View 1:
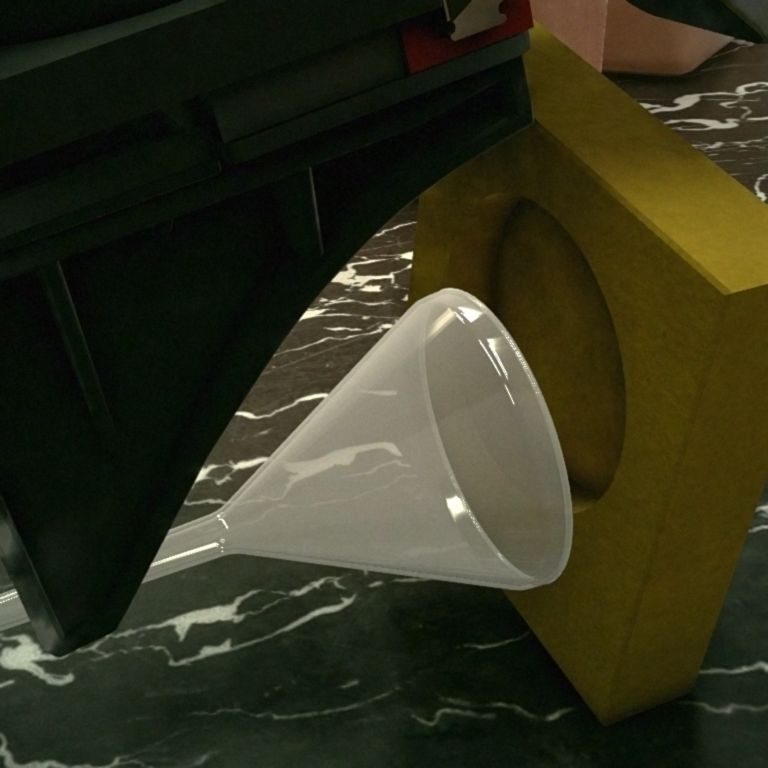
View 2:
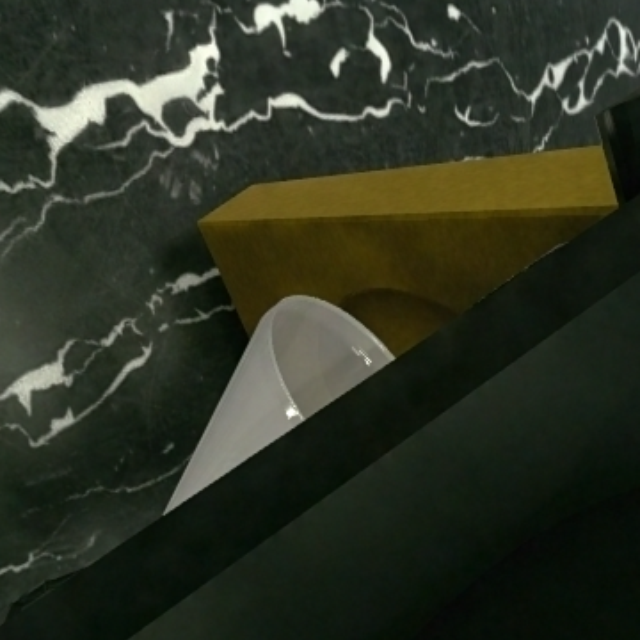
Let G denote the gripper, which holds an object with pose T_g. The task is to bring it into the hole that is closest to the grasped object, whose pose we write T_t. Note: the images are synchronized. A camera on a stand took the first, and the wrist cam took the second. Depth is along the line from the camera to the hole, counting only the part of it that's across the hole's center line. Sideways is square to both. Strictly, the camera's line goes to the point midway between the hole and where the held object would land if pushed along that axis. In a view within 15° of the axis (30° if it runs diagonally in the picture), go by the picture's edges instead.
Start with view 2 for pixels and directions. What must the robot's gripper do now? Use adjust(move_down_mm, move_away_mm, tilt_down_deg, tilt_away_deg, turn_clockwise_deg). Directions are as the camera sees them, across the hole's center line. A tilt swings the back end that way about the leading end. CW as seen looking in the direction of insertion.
adjust(12.9, -13.3, 6, -4, 0)
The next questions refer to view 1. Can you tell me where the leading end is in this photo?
(492, 436)
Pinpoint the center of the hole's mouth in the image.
(527, 355)
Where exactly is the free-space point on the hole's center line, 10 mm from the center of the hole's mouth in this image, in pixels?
(481, 367)
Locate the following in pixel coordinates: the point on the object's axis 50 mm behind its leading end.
(252, 522)
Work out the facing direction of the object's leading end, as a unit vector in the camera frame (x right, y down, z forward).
[0.90, -0.30, 0.31]
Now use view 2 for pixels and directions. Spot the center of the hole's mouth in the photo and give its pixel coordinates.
(418, 405)
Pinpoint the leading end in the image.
(346, 402)
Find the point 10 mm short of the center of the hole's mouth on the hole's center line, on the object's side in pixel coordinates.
(392, 432)
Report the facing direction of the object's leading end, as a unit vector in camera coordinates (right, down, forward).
[0.76, -0.58, 0.30]
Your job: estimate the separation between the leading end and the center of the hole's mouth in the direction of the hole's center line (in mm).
5.0 mm
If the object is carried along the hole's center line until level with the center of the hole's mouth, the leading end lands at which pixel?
(358, 390)
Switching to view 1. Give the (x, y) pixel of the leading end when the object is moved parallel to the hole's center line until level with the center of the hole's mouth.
(514, 430)
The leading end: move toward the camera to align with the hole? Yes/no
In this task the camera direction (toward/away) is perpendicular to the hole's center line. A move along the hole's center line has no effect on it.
yes
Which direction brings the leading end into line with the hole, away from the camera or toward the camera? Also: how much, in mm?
toward, 13.1 mm
